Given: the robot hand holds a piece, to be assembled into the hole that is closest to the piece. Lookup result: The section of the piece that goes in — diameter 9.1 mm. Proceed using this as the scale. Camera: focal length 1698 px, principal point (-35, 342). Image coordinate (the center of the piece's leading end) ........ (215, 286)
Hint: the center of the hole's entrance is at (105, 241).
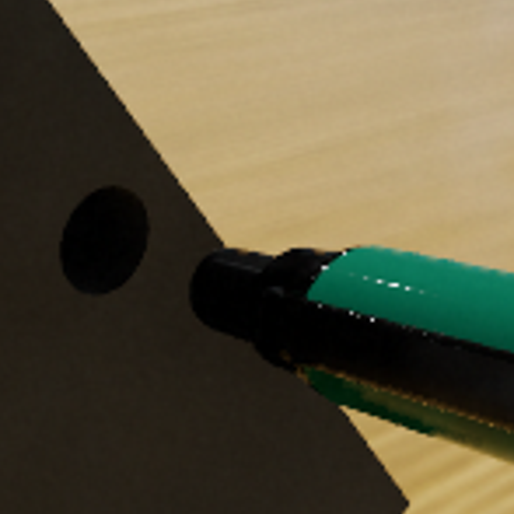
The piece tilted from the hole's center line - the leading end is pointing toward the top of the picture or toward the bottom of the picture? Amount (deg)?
Down, 4 degrees

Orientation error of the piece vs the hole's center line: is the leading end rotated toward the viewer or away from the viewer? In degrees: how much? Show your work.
Leading end at (215, 286)
20 mm back along its center line: (379, 330)
If it were straight, that would be at (410, 364)
The difference has a component of 36.7 px toward the viewer
At about 9.02 px/mm, that's 36.7 / 9.02 = 4.1 mm
Its back end leans asin(4.1 / 20) = 12° that way, so its leading end points away from the viewer
Answer: Away, 12 degrees
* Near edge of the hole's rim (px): (65, 225)
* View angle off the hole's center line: 43 degrees
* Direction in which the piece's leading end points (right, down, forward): [-0.43, -0.18, 0.89]
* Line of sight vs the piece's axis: 35 degrees
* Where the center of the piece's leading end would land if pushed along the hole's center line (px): (101, 240)
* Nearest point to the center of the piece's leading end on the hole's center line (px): (219, 287)
